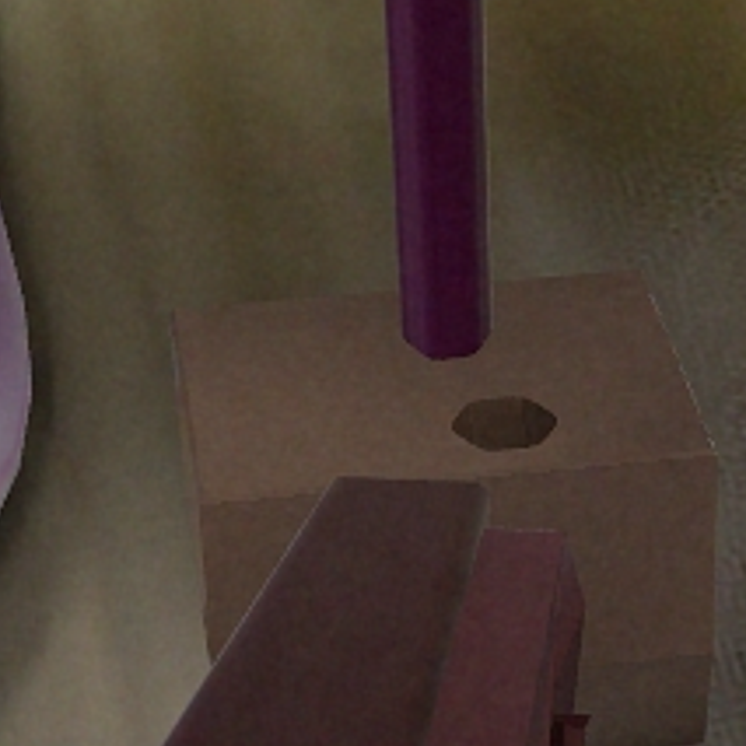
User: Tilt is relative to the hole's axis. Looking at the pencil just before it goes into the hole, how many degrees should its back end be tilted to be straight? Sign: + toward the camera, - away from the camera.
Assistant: -9°
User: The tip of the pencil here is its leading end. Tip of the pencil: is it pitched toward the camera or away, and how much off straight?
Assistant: Away, 9°
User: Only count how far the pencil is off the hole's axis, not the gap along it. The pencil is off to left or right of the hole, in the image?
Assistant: Left
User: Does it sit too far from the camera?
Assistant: No.
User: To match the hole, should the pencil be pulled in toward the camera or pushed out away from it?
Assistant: Pushed out
